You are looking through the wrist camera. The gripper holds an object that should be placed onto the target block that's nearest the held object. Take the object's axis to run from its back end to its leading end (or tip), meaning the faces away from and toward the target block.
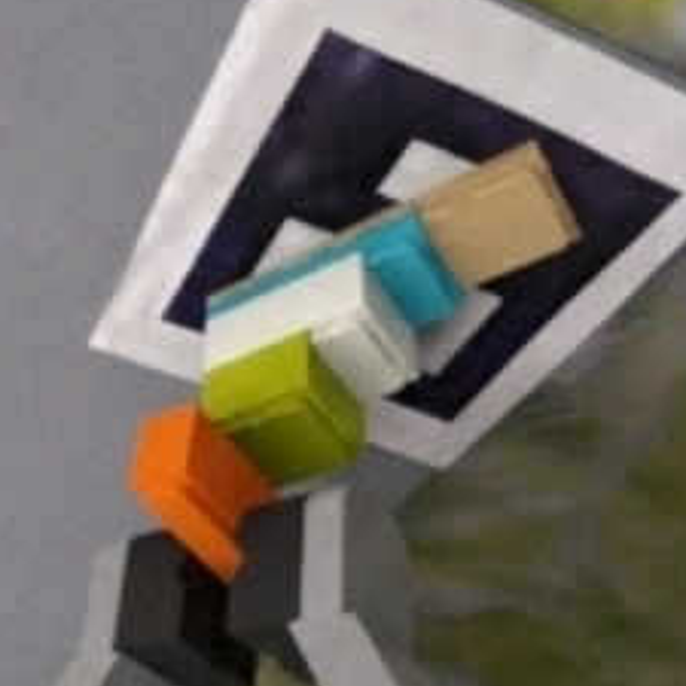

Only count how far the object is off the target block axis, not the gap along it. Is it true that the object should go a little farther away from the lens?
No

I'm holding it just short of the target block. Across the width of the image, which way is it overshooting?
To the left.

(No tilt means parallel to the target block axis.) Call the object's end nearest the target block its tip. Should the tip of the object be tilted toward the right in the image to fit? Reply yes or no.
no
